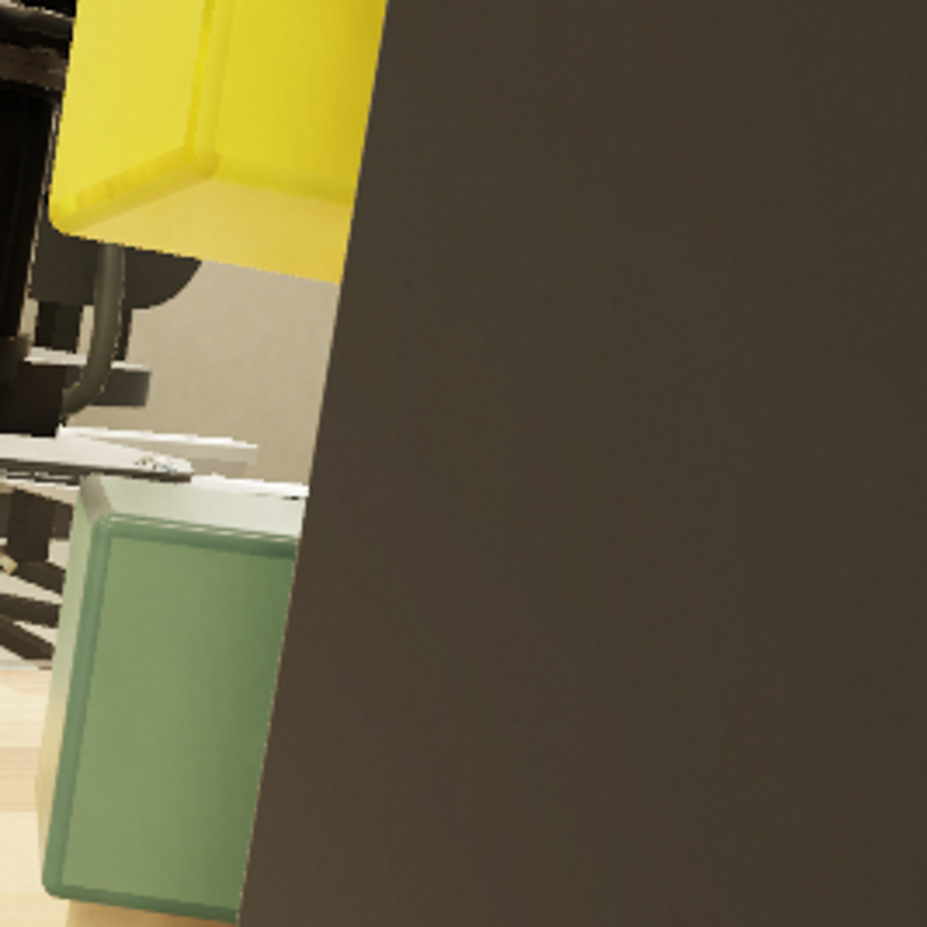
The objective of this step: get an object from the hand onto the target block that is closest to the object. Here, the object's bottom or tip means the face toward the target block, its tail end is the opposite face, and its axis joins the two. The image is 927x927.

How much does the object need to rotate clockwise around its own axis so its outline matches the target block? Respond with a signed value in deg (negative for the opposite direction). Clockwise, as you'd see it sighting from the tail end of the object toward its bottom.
19
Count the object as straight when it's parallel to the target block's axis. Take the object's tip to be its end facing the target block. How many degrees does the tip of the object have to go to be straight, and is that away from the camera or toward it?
10°, away from the camera
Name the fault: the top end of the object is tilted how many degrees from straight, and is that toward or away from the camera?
10 degrees away from the camera
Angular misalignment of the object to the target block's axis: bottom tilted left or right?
Right
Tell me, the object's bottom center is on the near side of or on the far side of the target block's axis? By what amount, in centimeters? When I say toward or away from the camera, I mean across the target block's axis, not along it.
Hard to tell from this view: somewhere between 0.5 cm to the near side and 0.6 cm to the far side. A closer look or another angle would help.
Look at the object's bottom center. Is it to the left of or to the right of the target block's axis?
Right
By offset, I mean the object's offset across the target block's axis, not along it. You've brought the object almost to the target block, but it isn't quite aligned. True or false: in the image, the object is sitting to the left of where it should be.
False
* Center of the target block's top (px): (272, 512)
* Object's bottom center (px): (478, 274)
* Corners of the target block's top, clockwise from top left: (80, 469), (426, 514), (507, 566), (89, 511)
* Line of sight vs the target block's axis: 84 degrees
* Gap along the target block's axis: 2.0 cm
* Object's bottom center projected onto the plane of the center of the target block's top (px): (433, 537)
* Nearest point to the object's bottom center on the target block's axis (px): (313, 255)
